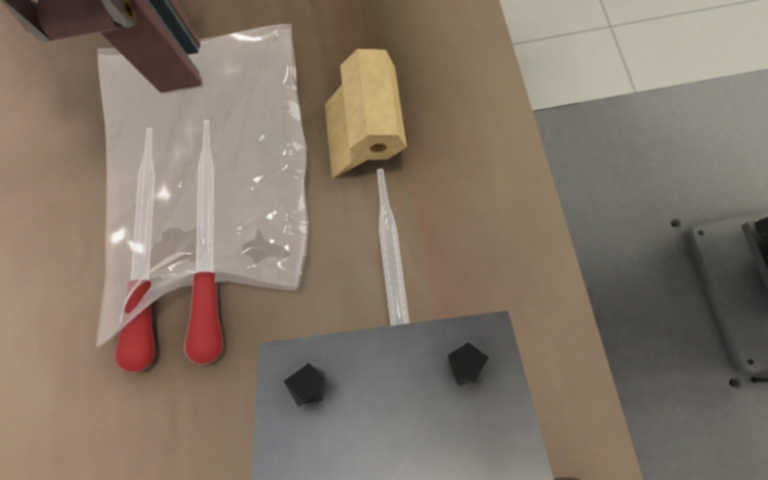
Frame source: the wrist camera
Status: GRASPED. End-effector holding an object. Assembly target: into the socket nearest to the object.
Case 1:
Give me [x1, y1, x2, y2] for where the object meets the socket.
[290, 100, 430, 240]
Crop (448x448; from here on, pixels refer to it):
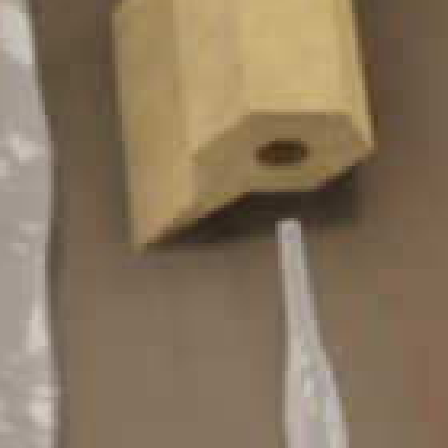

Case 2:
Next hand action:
It's lined up and straight, so push it straight in.

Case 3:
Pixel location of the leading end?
[288, 224]

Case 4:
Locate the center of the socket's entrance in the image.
[283, 153]

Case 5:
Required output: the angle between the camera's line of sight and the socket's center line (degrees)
62°

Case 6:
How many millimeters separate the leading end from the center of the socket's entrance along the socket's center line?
10.3 mm

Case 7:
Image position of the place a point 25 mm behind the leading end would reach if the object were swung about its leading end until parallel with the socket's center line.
[311, 405]

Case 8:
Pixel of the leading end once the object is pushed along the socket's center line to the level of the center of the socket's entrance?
[279, 153]
